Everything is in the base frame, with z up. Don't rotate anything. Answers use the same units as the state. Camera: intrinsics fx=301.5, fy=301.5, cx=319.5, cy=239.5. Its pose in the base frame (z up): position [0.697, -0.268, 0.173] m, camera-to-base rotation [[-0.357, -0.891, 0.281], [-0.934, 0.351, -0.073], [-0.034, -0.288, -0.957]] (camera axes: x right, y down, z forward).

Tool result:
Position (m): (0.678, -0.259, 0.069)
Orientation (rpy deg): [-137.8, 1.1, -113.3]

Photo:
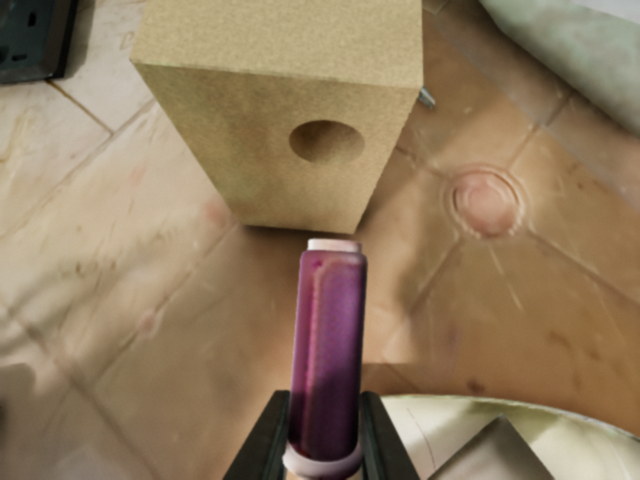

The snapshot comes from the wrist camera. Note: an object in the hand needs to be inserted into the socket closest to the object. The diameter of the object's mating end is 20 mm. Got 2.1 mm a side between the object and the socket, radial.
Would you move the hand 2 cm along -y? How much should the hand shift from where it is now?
(0.000, -0.020, 0.000)
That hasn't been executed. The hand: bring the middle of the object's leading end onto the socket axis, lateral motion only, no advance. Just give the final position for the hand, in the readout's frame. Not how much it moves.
(0.680, -0.255, 0.072)
